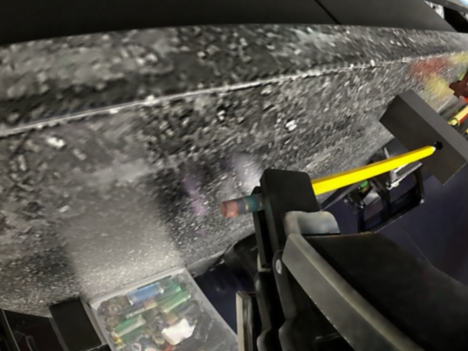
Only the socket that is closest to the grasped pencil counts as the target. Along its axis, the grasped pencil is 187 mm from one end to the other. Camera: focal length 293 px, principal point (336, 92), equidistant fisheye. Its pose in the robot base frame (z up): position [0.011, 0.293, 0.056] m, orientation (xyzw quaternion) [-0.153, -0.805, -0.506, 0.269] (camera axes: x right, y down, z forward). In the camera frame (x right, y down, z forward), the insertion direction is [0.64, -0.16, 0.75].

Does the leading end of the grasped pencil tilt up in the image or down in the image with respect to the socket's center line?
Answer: down
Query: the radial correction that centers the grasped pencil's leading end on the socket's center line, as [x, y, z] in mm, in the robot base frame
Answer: [-1.3, -1.8, 0.5]
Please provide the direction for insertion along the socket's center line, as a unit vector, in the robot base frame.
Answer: [-0.81, 0.59, 0.00]
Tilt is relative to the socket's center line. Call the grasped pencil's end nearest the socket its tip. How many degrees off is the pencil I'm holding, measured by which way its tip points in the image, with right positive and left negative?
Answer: 4°
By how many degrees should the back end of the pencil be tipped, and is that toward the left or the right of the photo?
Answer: 4°, toward the right.
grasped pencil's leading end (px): (434, 148)
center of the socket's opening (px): (438, 145)
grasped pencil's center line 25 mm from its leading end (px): (421, 153)
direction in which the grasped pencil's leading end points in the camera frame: [0.69, 0.01, 0.73]
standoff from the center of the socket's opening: 4 mm
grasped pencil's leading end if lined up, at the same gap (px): (436, 147)
